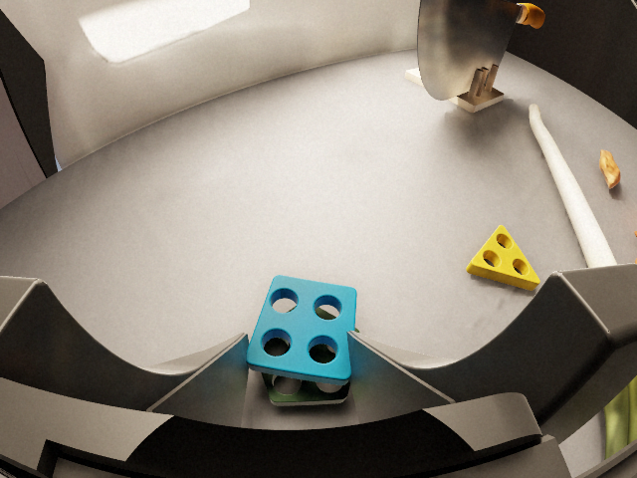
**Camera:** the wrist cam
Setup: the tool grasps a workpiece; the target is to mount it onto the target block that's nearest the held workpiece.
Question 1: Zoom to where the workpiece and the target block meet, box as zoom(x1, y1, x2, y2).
zoom(190, 230, 390, 430)
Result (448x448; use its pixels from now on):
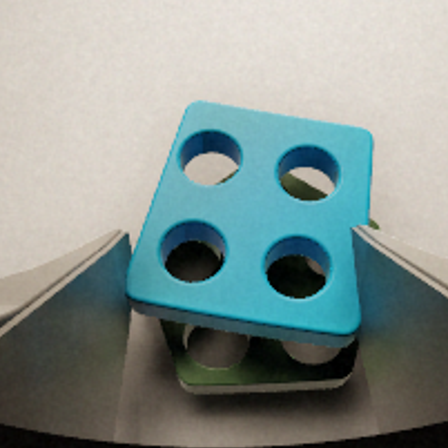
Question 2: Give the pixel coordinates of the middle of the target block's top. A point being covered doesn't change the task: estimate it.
[261, 274]
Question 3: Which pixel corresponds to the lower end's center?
[257, 227]
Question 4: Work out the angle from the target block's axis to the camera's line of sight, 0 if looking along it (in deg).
21°
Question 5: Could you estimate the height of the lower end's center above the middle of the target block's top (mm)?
5.6 mm
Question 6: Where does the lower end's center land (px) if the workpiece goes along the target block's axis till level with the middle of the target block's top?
[257, 238]
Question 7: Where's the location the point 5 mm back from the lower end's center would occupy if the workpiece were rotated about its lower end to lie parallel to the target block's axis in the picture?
[258, 216]
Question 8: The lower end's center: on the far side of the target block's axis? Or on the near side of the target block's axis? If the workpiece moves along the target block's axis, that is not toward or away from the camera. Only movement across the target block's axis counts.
Far side
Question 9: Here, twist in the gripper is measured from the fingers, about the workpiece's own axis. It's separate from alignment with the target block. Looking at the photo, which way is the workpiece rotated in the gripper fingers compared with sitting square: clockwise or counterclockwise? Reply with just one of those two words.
clockwise
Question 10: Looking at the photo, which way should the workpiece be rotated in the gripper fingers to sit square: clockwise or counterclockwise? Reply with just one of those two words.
counterclockwise
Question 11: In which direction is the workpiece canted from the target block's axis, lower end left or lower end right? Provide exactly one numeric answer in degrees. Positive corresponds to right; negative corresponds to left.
1
